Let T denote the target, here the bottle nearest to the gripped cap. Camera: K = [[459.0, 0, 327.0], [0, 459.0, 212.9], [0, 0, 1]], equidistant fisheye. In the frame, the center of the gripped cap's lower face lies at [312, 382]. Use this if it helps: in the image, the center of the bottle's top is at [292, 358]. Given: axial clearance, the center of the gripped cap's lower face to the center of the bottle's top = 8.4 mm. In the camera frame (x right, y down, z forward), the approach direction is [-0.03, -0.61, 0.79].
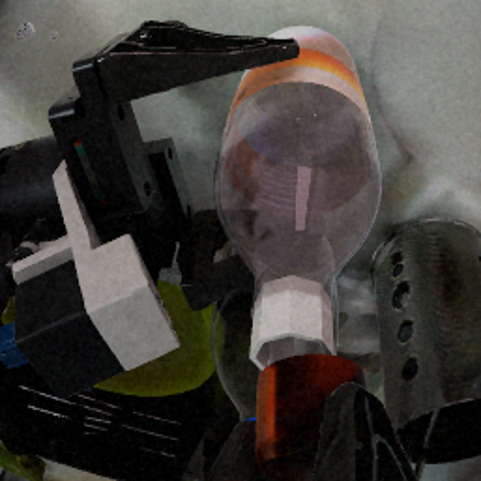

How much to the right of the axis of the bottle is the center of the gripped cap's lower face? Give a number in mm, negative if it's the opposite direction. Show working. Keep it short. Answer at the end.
Leading end at [312, 382], bottle at [292, 358]
Gap along the axis ≈ 8.4 mm
Pushed straight on, it lands at [311, 356]
Its miss has a component of 19.7 px to the right
Scale that way ≈ 3.76 px/mm
Offset = 19.7 / 3.76 = 5.2 mm
Answer: +5.2
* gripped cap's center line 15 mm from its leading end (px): [314, 436]
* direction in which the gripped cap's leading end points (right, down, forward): [-0.06, -0.64, 0.77]
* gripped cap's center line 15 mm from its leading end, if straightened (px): [313, 435]
